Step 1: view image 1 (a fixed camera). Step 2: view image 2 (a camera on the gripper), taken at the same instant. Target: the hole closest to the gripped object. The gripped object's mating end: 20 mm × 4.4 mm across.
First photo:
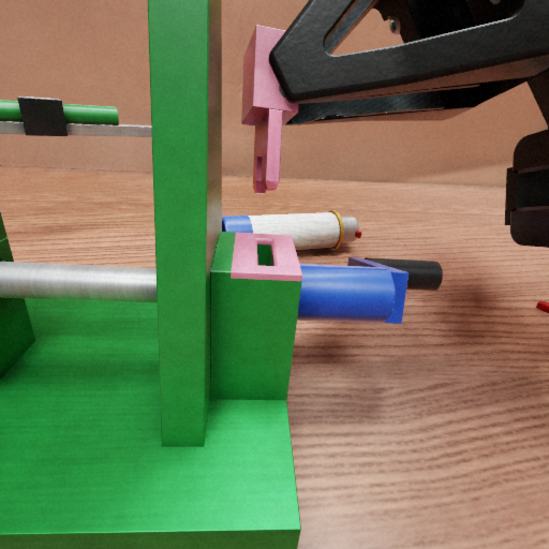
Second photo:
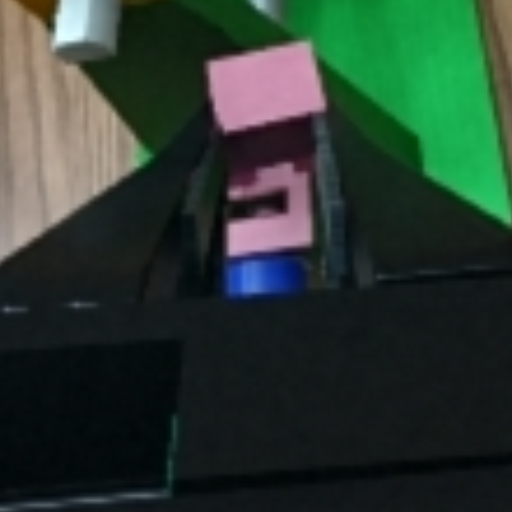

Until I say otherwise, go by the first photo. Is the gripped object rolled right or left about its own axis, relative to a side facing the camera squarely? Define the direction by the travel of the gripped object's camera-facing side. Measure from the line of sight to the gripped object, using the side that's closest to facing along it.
Right
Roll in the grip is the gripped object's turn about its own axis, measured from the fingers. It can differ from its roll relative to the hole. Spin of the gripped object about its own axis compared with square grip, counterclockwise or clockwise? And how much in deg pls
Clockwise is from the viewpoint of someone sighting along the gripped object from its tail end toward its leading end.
Counterclockwise, 9°
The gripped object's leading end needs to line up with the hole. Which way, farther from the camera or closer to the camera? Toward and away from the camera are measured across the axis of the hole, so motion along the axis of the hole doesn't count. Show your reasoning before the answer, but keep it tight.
The first photo: leading end at [264, 191], hole at [265, 250]
The second photo: leading end at [275, 173], hole at [245, 207]
Let g be the gap along the axis, d the offset away from the first photo's camera, and s the offset to the right in the first photo
s ≈ -1.5 mm
In the first photo it looks 19.4 mm out along the axis: 0.92 g + 0.39 d = 19.4
In the second photo it looks -1.2 mm out along the axis: 0.47 g - 0.7 d - 0.53 s = -1.2
Solving: g = 15.5 mm, d = 13.2 mm
Answer: Closer
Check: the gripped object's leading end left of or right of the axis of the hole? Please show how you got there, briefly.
Leading end at [264, 191], hole at [265, 250]
Gap along the axis ≈ 15.5 mm
Pushed straight in, it lands at [261, 236]
Its miss has a component of 4.6 px left
Scale that way ≈ 2.99 px/mm
Offset = 4.6 / 2.99 = 1.5 mm
Answer: Left
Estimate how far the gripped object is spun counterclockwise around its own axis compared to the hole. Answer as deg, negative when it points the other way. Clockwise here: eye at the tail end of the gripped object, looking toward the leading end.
+11
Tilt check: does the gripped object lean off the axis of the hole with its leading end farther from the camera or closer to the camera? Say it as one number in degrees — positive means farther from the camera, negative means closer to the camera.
-18
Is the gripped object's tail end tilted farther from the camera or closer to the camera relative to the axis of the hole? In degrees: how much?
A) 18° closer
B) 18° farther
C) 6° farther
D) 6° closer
B
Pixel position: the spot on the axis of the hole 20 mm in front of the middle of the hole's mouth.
[269, 187]
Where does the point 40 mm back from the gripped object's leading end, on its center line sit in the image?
[270, 62]
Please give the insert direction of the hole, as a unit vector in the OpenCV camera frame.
[-0.08, 0.89, 0.44]
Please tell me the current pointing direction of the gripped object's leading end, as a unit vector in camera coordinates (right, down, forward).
[-0.05, 0.99, 0.14]
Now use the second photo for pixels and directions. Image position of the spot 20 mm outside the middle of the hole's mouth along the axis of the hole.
[211, 180]
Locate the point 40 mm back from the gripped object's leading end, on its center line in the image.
[267, 96]
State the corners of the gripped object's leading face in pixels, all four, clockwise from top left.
[230, 175], [315, 154], [319, 171], [233, 192]
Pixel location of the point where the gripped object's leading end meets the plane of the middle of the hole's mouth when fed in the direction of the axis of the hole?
[298, 194]
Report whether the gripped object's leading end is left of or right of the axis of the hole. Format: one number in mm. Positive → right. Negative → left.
+13.2
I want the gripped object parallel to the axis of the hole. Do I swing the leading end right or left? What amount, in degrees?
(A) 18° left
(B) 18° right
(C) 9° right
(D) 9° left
B
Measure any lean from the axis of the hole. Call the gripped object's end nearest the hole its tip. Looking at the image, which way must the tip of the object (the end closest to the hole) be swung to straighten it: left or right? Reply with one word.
right
